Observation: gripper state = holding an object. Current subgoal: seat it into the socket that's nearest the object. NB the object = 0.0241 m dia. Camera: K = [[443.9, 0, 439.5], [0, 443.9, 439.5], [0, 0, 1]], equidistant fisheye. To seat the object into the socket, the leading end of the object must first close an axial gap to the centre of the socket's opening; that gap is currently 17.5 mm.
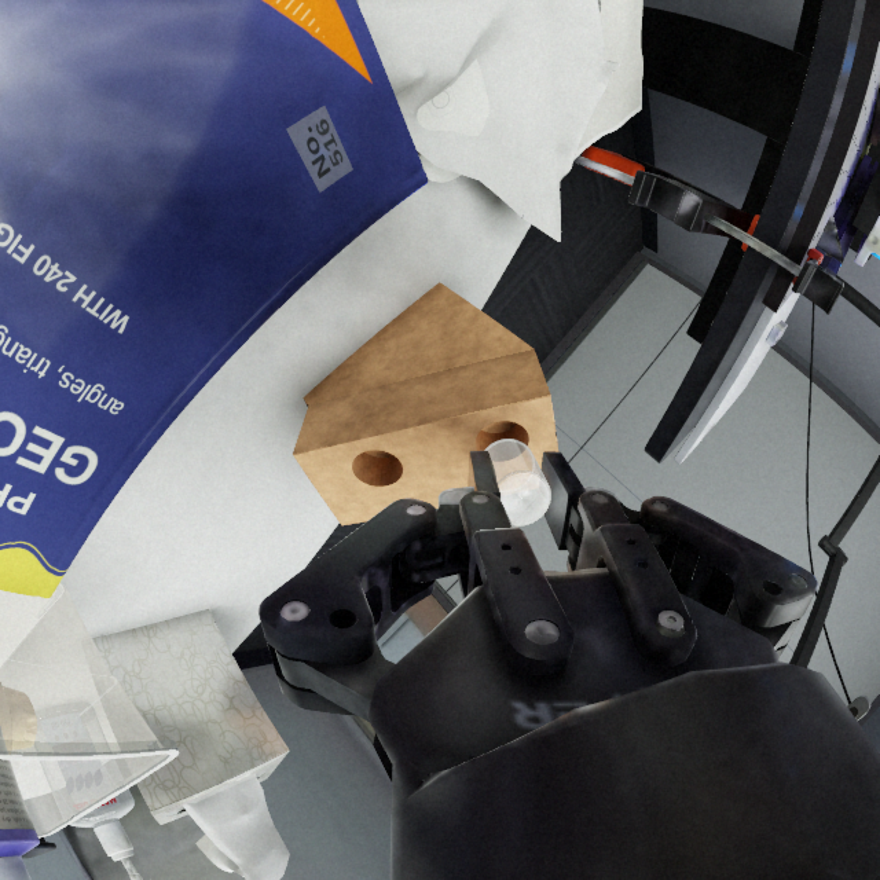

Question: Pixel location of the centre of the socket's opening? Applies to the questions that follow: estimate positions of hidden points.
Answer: [502, 442]
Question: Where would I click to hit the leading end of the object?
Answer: [506, 465]
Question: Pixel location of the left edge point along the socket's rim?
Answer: [475, 446]
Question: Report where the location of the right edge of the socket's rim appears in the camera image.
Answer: [528, 437]
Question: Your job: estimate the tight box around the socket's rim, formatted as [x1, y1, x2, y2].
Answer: [475, 421, 528, 461]
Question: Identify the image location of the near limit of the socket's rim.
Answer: [498, 421]
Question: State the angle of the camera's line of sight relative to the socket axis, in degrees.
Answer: 43°
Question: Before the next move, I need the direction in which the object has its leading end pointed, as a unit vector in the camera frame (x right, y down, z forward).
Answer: [-0.01, -0.29, 0.96]
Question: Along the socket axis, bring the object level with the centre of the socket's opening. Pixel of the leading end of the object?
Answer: [502, 438]
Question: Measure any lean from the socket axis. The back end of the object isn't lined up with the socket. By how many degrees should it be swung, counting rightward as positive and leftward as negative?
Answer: -5°
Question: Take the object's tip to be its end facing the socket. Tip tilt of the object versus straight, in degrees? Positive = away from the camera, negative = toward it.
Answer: +24°
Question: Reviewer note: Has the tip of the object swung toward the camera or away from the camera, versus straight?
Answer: The tip has swung 24° away from the camera.
